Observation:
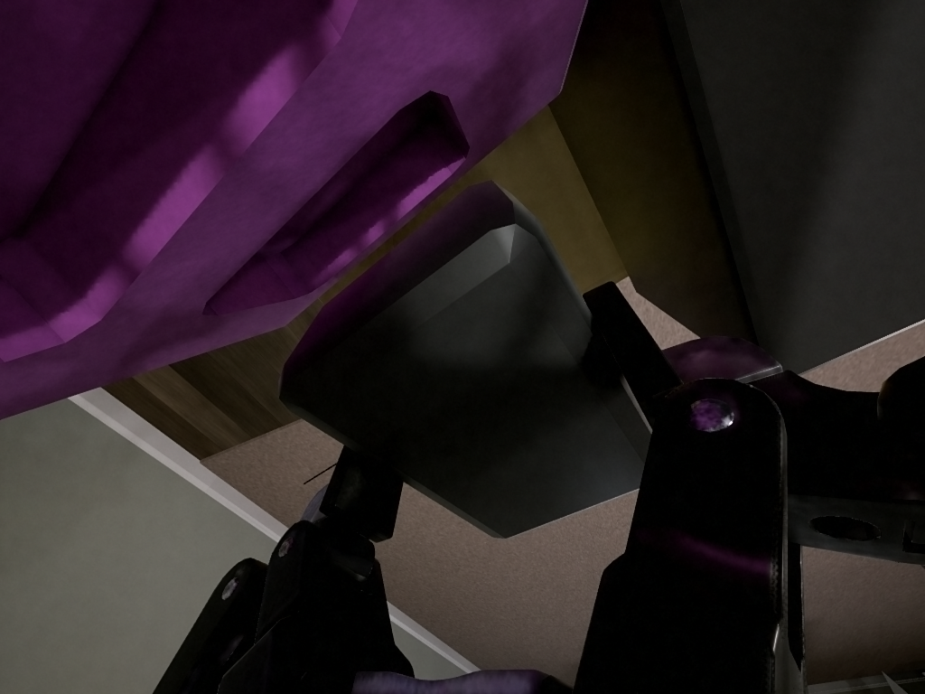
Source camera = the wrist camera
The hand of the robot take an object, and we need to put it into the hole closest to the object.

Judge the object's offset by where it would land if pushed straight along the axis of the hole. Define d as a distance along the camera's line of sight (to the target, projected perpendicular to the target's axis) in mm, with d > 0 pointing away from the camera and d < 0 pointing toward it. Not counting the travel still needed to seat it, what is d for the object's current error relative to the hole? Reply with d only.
-7.3
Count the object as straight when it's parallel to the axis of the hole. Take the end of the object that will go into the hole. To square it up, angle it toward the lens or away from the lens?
Away from the lens
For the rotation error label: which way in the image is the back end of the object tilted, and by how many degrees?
Right, 7.8°
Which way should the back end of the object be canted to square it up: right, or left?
It should be canted left.
